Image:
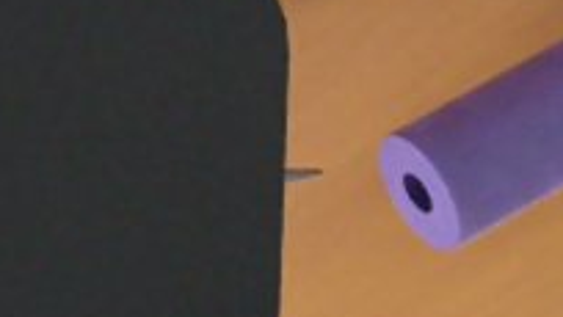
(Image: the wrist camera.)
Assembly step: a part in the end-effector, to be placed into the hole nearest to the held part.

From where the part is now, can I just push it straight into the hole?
No. Tilt the part's back end 21 deg down in the image and 6 deg away from the camera, pivoting on its leading end. Shift the part 9 mm down in the image and 6 mm towards the camera. Then push it straight in.

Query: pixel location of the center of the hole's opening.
(417, 193)

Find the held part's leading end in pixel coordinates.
(323, 171)

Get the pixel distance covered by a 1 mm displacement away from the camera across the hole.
3.2

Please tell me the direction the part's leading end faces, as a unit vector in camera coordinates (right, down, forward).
[0.98, -0.12, 0.19]

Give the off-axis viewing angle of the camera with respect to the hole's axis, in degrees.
67 deg

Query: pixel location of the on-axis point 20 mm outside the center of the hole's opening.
(288, 265)

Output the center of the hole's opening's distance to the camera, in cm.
17.2 cm

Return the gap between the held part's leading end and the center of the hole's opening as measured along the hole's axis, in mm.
7 mm

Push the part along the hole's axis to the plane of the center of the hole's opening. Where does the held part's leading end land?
(369, 146)

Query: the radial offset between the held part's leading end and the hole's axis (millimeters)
10 mm
